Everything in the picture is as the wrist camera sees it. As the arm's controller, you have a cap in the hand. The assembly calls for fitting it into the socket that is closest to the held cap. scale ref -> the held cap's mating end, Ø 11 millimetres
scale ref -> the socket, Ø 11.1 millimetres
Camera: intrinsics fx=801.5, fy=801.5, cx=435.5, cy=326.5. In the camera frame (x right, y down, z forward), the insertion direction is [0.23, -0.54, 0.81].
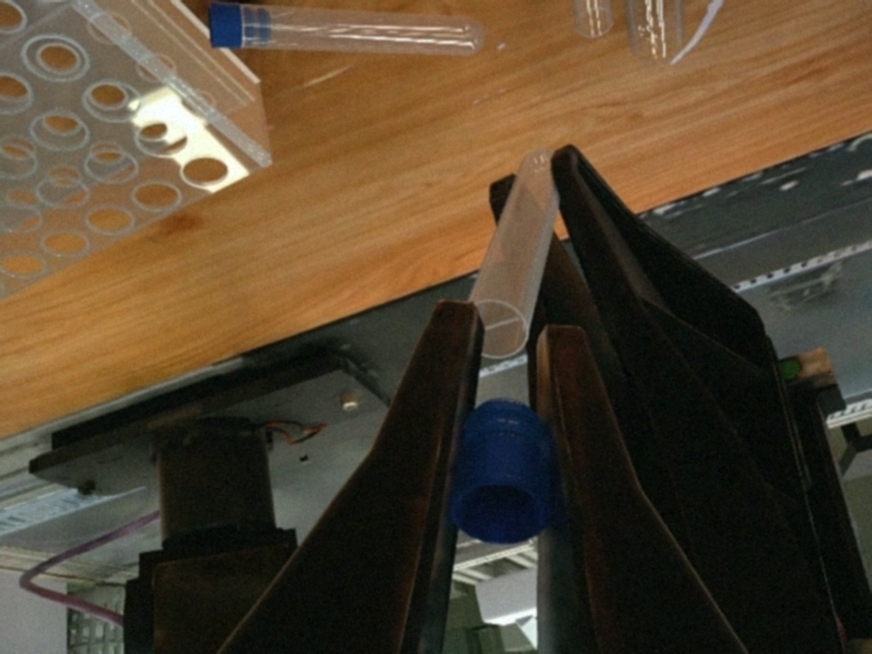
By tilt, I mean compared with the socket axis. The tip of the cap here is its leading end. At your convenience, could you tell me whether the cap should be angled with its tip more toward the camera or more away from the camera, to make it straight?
Away

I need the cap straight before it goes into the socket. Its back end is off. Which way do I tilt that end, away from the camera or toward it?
Toward the camera.

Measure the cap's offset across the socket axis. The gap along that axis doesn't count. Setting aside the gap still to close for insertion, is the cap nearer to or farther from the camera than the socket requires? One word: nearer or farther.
nearer
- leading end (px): (504,421)
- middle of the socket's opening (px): (493,329)
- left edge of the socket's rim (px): (461,320)
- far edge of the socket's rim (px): (486,355)
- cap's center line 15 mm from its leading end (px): (499,503)
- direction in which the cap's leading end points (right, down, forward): [0.10, -0.62, 0.78]
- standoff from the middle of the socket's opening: 25.8 mm
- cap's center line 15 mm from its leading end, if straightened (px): (485,495)
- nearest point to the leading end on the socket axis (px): (463,425)
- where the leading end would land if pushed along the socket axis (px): (528,324)
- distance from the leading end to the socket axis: 6.3 mm
